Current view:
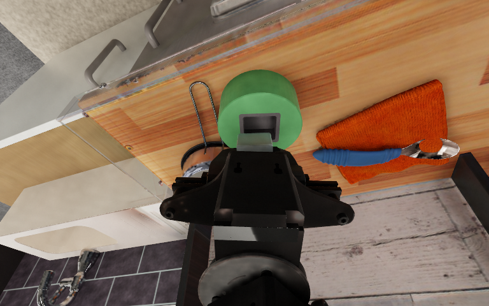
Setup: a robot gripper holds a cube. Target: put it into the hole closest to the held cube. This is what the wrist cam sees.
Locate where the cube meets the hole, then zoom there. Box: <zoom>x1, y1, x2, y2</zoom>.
<zoom>210, 80, 310, 180</zoom>
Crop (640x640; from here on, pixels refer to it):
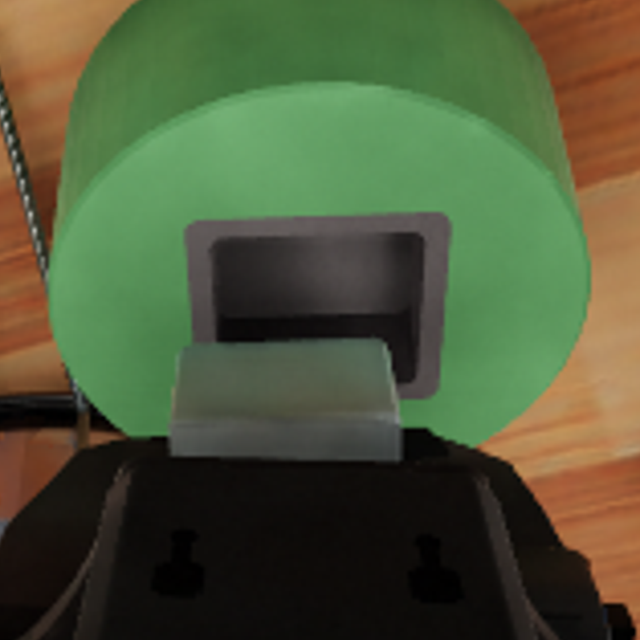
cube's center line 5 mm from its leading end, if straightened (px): (285, 463)
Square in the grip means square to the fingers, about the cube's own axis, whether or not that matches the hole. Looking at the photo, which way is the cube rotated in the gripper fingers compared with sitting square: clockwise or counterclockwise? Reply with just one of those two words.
counterclockwise
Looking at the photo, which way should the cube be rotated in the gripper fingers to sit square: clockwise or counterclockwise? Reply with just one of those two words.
clockwise
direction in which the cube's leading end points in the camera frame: [0.03, -0.44, 0.90]
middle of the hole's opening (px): (317, 315)
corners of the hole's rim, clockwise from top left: (208, 238), (427, 231), (416, 384), (219, 390)
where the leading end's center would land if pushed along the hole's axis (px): (282, 336)
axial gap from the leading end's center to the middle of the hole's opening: 17 mm
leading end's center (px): (285, 432)
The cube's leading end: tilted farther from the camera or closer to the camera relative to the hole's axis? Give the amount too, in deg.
farther, 23°
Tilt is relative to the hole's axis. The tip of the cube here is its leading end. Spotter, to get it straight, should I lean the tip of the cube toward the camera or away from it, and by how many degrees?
Toward the camera, 23°
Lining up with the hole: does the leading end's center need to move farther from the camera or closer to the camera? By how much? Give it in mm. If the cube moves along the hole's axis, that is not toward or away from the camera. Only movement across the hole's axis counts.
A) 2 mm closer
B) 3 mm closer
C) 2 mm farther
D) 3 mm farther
B
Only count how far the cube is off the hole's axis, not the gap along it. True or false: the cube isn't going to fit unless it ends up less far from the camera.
True
